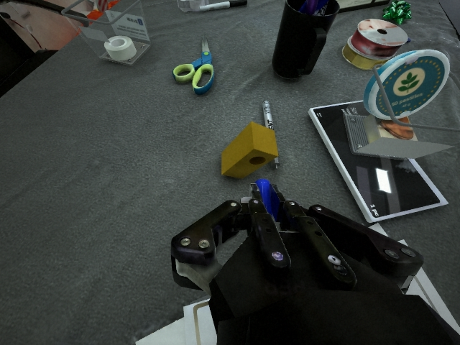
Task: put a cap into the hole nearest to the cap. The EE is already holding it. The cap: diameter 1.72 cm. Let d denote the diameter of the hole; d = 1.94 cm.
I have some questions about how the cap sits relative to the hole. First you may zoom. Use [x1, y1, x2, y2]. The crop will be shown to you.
[210, 120, 310, 220]
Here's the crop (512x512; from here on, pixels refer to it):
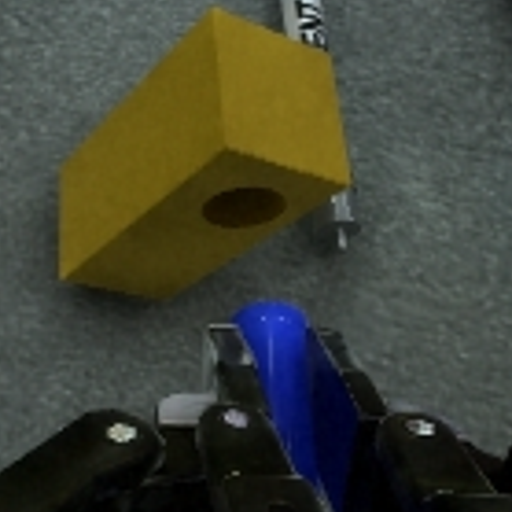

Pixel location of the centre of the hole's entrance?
(243, 208)

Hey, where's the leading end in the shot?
(267, 320)

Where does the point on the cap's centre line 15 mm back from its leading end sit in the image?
(271, 381)

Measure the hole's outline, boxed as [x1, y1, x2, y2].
[200, 187, 286, 227]

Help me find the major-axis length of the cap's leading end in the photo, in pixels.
79

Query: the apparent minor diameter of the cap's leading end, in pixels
39

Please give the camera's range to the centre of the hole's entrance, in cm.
18.8 cm

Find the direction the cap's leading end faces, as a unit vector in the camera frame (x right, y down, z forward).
[0.05, -0.83, 0.55]

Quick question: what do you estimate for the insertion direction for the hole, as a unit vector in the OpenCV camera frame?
[-0.02, -0.91, 0.41]

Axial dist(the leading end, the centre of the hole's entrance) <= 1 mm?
no

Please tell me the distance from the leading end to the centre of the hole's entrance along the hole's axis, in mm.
24.7

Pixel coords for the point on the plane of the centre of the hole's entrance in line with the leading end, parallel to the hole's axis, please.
(257, 221)

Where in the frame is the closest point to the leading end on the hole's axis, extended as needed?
(253, 309)

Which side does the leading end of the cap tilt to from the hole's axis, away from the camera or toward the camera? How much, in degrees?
10° away

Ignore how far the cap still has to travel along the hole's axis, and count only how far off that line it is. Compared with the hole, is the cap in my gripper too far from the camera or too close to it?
It's too far from the camera.

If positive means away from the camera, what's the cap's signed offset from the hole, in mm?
+7.3 mm
